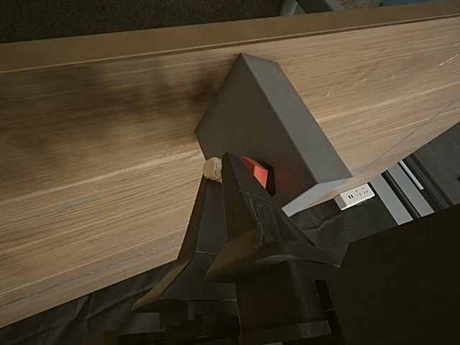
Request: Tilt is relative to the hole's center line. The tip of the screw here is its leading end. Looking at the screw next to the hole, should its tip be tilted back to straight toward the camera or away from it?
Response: Its tip should be tilted back toward the camera.

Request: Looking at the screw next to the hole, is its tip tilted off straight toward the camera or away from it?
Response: Its tip is tilted off away from the camera.

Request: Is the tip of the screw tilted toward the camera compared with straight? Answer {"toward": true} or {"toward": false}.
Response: {"toward": false}

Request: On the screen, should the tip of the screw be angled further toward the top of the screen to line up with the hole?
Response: Yes
